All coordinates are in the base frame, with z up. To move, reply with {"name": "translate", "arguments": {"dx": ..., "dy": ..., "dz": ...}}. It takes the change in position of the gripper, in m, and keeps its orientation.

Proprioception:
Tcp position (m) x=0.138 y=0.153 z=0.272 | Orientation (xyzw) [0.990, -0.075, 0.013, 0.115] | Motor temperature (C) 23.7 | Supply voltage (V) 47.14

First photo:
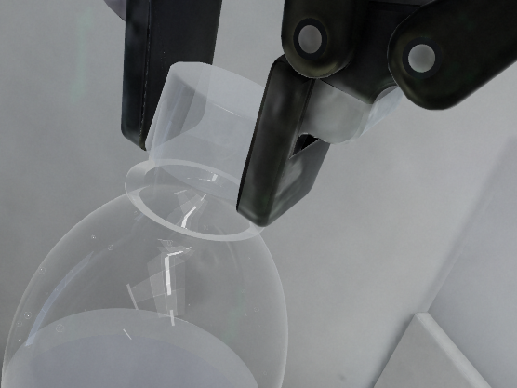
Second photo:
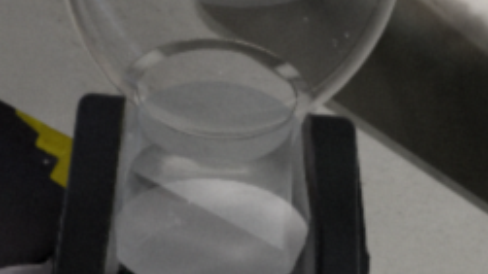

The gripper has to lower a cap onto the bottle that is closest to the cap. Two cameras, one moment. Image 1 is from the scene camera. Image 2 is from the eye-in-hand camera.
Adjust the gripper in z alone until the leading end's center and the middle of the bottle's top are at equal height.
{"name": "translate", "arguments": {"dx": 0.000, "dy": 0.000, "dz": -0.007}}
